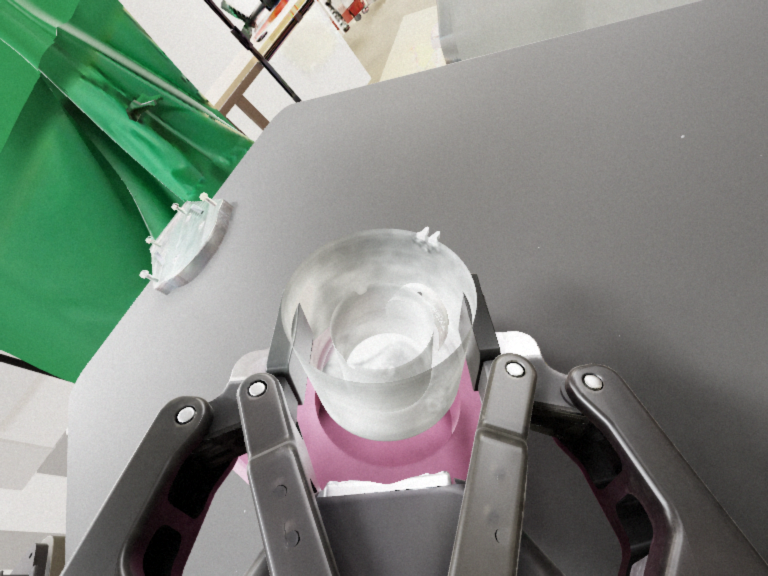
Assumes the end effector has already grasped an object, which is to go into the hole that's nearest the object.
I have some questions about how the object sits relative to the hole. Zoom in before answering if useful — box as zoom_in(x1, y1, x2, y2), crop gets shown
zoom_in(210, 246, 540, 576)
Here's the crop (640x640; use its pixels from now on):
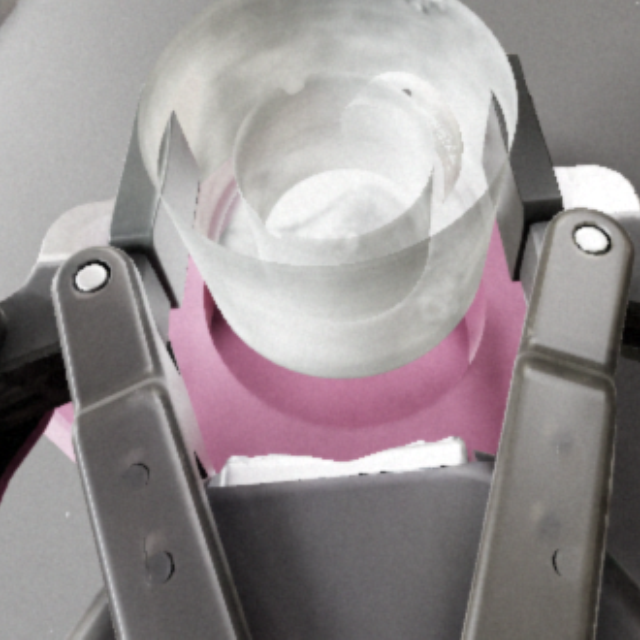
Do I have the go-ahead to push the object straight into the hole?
No. Tilt the object's back end 6° right and 7° away from the camera, pivoting on its leading end. Shift the object 1 mm right and 6 mm toward the camera. Then push it straight in.
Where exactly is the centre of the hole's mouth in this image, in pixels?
(345, 283)
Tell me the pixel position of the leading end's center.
(344, 239)
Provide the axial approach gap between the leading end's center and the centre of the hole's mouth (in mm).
7 mm
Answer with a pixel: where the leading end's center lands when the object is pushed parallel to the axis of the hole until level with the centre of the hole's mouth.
(342, 257)
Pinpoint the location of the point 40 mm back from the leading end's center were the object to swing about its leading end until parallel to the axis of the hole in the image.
(359, 106)
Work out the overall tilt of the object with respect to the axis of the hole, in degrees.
10°
